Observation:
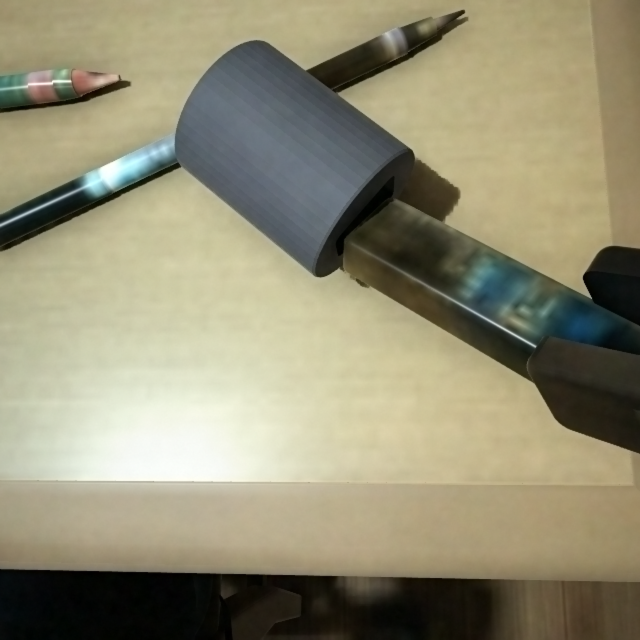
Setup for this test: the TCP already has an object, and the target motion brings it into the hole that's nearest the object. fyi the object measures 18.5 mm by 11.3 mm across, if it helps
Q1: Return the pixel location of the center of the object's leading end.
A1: (364, 231)

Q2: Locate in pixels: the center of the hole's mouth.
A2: (365, 217)

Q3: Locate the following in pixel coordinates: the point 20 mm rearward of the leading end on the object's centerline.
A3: (439, 273)

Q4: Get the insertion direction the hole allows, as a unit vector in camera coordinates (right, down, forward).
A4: [-0.75, -0.63, 0.19]

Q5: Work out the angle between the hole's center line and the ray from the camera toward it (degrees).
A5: 77

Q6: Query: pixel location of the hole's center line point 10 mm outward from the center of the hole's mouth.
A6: (399, 243)

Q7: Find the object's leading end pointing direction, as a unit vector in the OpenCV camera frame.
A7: [-0.78, -0.50, 0.39]

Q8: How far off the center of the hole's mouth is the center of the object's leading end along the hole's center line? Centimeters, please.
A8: 0.21 cm

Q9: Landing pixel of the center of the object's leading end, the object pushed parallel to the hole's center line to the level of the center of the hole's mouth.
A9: (357, 226)

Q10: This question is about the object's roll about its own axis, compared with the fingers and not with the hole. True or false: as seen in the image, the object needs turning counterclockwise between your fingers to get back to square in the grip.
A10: True

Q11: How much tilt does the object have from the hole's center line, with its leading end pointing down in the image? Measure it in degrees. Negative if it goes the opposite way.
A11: 9

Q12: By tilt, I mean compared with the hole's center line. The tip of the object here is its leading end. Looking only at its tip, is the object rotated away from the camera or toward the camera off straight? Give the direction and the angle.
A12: Away from the camera, 11°

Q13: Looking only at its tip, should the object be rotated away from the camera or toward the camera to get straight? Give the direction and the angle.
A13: Toward the camera, 11°

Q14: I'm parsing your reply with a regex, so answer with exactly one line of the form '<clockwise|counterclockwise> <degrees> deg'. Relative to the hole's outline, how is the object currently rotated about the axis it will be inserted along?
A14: clockwise 23 deg
